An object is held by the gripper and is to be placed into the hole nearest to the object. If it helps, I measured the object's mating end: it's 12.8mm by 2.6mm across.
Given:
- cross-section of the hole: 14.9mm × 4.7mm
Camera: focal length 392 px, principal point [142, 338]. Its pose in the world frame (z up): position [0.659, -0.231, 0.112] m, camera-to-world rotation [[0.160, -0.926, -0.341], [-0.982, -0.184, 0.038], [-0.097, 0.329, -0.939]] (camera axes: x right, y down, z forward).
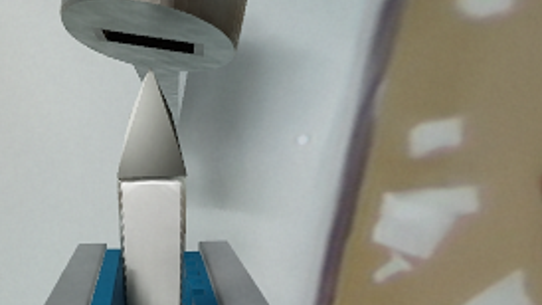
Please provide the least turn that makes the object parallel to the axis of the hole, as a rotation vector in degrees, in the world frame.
[0, 4, -10]
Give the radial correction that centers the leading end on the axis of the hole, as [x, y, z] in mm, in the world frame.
[0.0, 0.8, 0.0]
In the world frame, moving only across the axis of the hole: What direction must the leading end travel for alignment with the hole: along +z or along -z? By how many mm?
0 mm
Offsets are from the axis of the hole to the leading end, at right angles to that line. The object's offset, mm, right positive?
1 mm
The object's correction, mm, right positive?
-1 mm
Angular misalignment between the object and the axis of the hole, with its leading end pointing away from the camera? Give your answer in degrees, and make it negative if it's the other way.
-3
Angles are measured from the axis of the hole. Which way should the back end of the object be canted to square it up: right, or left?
It should be canted left.
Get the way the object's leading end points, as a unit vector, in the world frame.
[0.98, 0.18, 0.08]
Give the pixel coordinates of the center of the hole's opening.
[148, 42]
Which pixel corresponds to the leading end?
[150, 65]
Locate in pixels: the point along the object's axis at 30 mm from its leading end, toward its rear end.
[153, 248]
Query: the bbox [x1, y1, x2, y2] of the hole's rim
[101, 29, 194, 54]
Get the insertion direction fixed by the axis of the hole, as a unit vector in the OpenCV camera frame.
[0.16, -0.93, -0.34]
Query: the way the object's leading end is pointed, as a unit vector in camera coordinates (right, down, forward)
[-0.03, -0.92, -0.40]
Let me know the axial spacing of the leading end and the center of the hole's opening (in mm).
3 mm
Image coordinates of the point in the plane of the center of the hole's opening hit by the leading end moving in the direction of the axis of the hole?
[153, 42]
